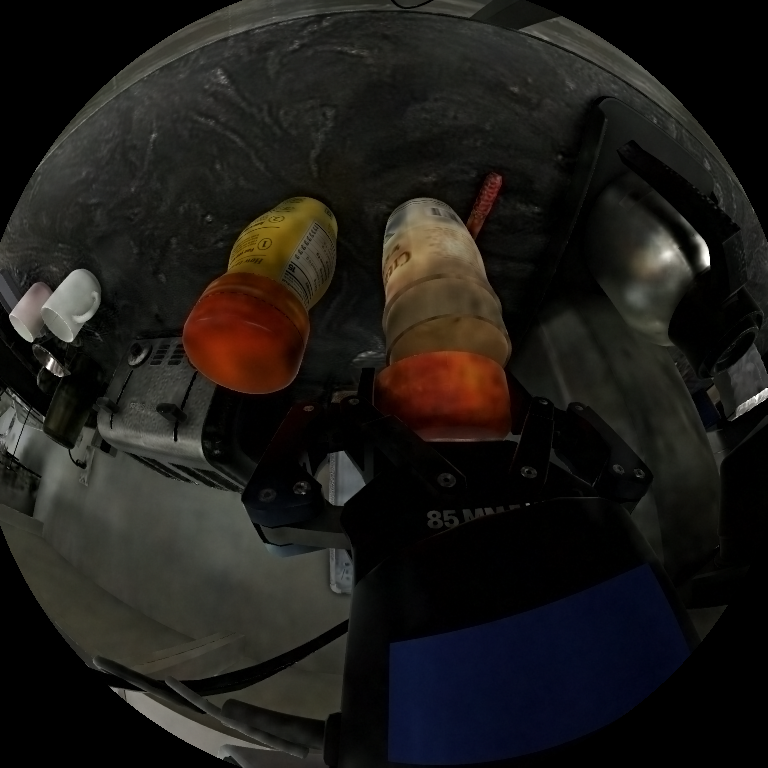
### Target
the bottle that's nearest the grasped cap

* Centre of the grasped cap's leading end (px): [439, 387]
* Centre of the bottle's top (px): [449, 361]
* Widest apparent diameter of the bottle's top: 126 px
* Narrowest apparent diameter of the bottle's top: 79 px
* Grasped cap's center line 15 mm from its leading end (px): [441, 412]
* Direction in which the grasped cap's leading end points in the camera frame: [0.02, -0.89, 0.45]
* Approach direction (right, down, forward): [0.02, -0.83, 0.56]
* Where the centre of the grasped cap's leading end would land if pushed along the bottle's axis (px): [438, 376]
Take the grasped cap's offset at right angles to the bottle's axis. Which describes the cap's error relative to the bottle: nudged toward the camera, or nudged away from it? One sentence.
It's nudged away from the camera.
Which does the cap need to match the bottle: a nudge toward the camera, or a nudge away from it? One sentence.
It needs a nudge toward the camera.
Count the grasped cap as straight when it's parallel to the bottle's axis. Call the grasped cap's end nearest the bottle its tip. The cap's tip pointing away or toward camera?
toward
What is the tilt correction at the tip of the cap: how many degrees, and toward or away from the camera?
7° away from the camera
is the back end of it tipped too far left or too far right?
left
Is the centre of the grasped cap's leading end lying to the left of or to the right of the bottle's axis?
Left
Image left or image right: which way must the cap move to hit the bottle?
Image right
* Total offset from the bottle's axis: 14.9 mm
